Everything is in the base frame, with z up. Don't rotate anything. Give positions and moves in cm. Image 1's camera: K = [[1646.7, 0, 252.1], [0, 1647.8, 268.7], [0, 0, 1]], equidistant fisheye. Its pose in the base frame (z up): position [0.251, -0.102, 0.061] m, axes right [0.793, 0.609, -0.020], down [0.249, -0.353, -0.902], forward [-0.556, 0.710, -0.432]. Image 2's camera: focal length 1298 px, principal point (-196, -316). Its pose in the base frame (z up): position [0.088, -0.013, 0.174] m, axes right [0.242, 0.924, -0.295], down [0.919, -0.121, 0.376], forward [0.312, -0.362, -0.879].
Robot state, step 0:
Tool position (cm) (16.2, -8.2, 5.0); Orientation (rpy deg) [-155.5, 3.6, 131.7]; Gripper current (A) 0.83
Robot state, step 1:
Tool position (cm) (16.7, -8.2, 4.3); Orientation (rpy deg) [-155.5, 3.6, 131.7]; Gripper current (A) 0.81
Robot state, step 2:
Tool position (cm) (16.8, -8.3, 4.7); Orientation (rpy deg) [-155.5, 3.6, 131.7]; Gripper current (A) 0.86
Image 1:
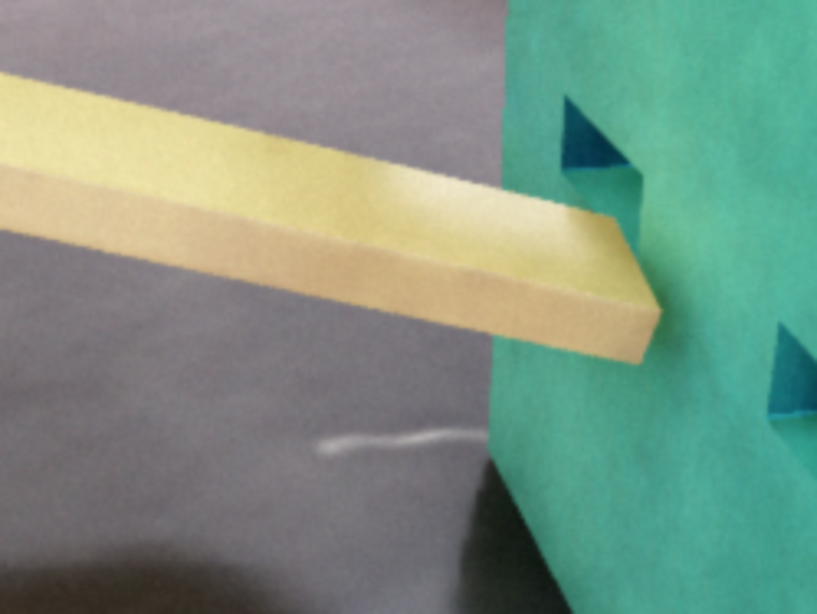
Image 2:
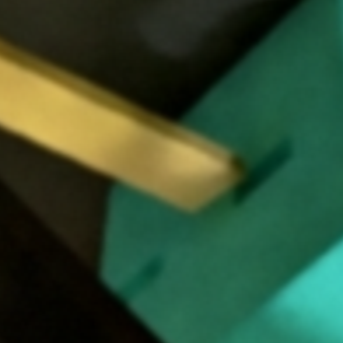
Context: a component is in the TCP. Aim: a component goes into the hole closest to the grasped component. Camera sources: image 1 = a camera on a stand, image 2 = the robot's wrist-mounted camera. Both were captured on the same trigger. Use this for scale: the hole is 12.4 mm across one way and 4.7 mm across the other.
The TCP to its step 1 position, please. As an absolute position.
(16.7, -8.2, 4.3)
